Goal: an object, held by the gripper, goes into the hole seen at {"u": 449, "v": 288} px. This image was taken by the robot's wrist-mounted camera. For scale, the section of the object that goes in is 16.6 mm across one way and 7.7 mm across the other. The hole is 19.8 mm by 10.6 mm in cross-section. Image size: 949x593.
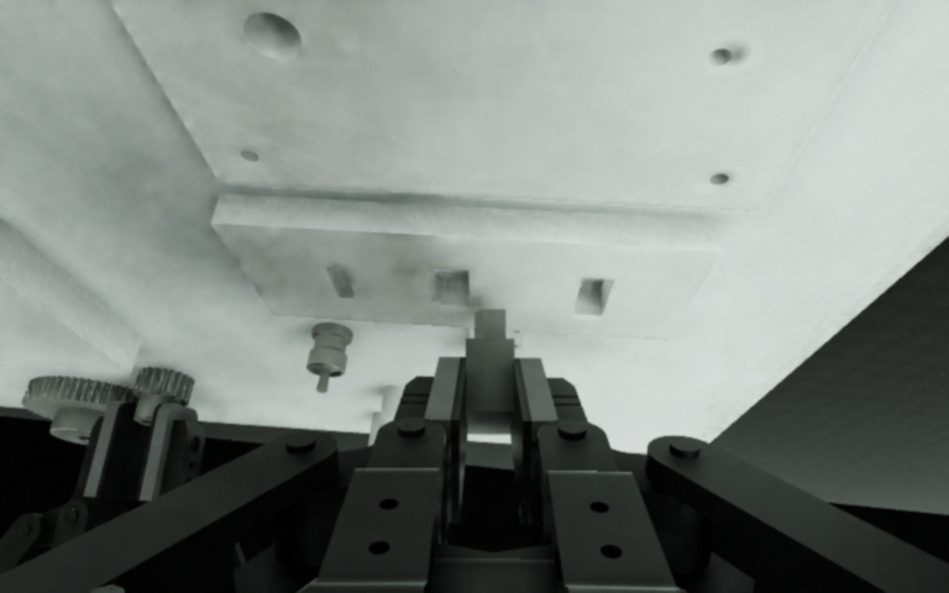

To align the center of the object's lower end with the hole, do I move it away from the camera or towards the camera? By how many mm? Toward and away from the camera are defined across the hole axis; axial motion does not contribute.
Towards, 3 mm
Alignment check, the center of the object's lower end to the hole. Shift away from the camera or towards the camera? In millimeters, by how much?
Towards, 3 mm
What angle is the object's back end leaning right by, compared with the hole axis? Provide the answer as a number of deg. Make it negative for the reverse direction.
+4
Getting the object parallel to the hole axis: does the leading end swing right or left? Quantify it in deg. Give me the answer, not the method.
Right, 4°
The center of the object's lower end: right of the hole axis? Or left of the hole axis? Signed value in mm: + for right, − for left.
+11
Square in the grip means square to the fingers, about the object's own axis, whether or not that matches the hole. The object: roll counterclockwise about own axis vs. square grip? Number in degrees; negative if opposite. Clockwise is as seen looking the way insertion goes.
0
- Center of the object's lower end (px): [490, 322]
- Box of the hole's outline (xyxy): [427, 269, 470, 306]
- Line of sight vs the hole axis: 63°
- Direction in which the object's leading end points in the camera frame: [0.02, -0.90, 0.44]
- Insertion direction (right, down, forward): [0.08, -0.89, 0.45]
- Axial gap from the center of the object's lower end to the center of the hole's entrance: 7 mm
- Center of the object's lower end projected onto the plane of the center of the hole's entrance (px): [491, 298]
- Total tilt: 4°
